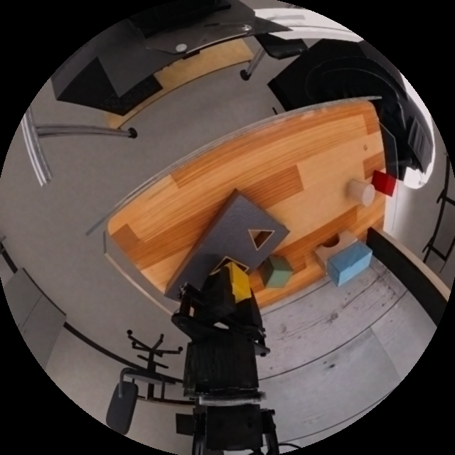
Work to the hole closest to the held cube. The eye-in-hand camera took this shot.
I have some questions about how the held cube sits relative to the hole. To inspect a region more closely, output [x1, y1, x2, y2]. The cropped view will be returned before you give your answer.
[180, 210, 280, 310]
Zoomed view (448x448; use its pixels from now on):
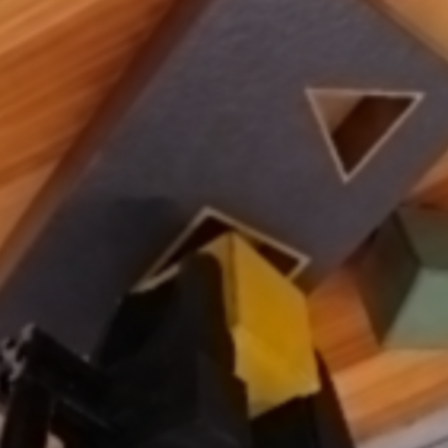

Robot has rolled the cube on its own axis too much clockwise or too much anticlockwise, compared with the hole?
clockwise

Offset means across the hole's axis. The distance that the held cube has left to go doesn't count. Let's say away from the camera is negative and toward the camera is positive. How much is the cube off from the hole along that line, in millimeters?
+3.2 mm

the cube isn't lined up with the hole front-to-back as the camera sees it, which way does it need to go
back, away from the camera

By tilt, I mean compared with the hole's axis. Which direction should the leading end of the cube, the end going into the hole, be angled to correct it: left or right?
left
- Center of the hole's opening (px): (220,277)
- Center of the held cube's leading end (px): (221,290)
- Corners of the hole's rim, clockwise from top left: (207,213), (302,260), (232,331), (139,291)
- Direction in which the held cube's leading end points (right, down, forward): [-0.03, -0.46, 0.89]
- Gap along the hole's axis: 8.2 mm
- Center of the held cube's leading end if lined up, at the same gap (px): (224,300)
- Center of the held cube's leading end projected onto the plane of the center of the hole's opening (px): (217,267)
